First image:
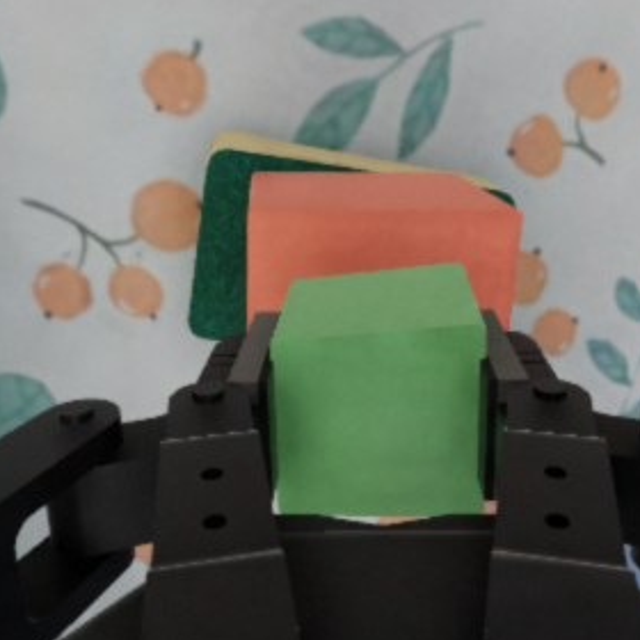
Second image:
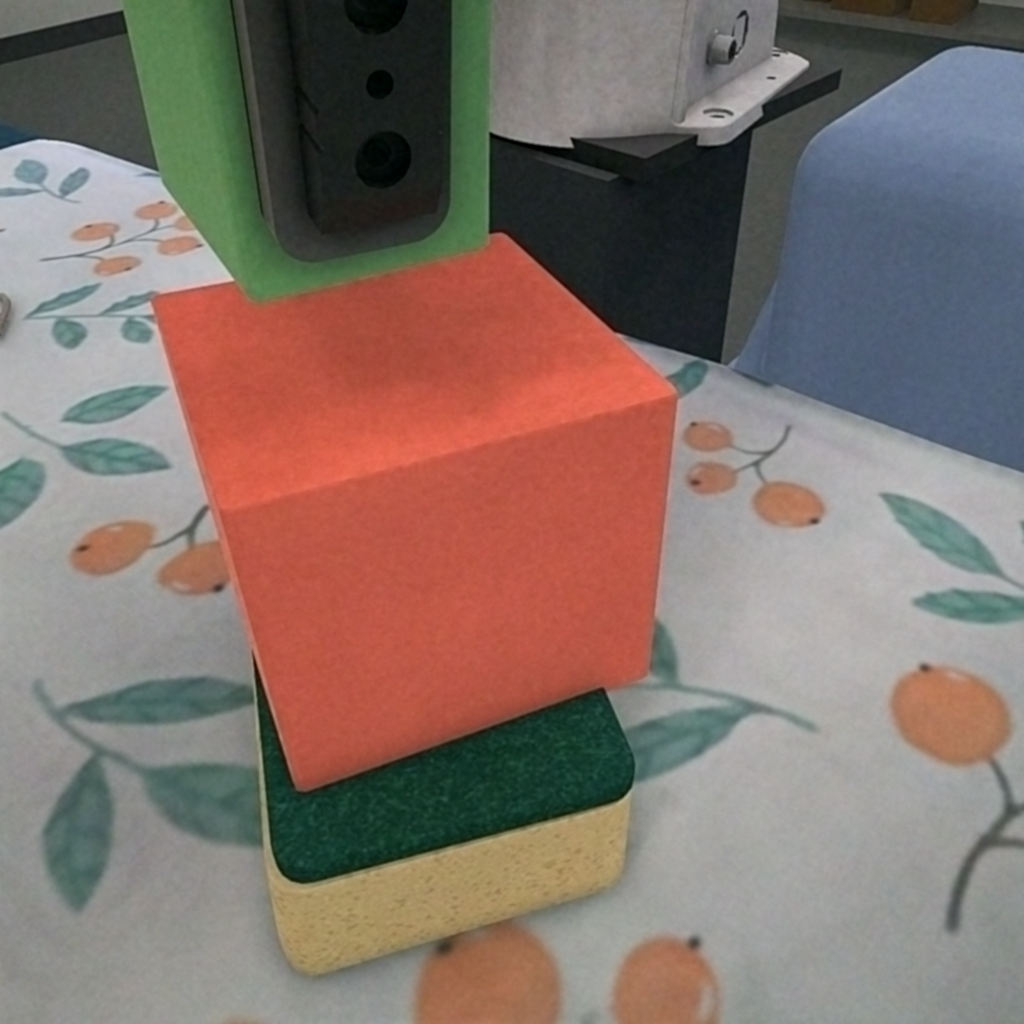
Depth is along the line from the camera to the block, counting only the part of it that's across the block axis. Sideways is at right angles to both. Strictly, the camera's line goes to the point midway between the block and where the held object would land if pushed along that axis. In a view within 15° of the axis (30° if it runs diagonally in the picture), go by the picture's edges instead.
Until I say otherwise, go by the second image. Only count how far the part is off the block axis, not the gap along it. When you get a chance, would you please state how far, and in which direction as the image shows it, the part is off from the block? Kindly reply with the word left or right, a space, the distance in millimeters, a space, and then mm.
left 8 mm
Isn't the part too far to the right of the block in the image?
No
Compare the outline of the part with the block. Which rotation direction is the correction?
Clockwise
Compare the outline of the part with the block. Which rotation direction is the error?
Counterclockwise
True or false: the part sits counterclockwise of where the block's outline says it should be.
True.
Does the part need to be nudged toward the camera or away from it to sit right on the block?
Away from it
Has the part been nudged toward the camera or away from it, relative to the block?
Toward it
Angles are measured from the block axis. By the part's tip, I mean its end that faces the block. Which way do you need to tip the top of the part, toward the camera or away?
away
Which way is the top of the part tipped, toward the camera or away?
toward
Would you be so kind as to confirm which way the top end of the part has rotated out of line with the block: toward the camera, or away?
Toward
